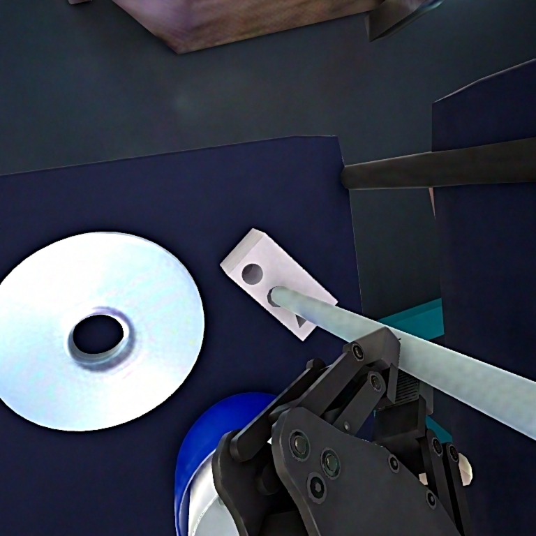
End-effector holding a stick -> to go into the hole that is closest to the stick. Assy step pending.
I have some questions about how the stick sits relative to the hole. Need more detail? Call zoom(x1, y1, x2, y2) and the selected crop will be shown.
zoom(240, 240, 340, 340)
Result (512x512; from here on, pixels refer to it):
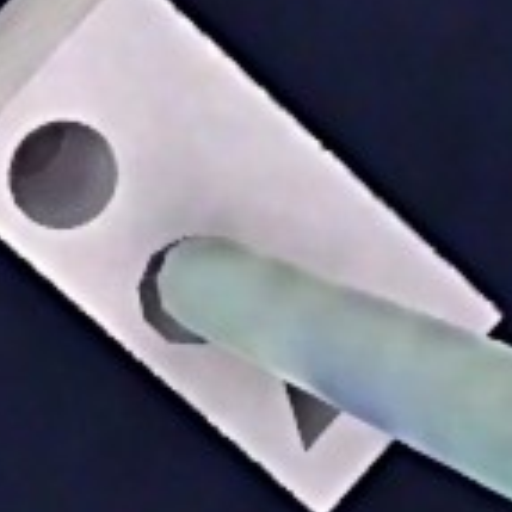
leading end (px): (203, 281)
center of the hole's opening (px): (192, 290)
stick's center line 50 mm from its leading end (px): (342, 344)
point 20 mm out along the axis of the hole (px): (229, 325)
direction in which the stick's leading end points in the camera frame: [-0.29, -0.08, 0.95]
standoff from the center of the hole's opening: 6.7 mm
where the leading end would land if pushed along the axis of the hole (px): (191, 271)

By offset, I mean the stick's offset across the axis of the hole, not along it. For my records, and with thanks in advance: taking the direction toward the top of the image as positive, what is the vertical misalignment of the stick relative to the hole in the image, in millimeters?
+2.7 mm

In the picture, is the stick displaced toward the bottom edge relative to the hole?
No

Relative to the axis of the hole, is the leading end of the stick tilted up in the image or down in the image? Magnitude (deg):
down, 4°

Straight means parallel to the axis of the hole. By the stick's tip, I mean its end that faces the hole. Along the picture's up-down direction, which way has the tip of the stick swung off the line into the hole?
Downward

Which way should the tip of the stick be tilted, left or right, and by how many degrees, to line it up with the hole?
Right, 4 degrees
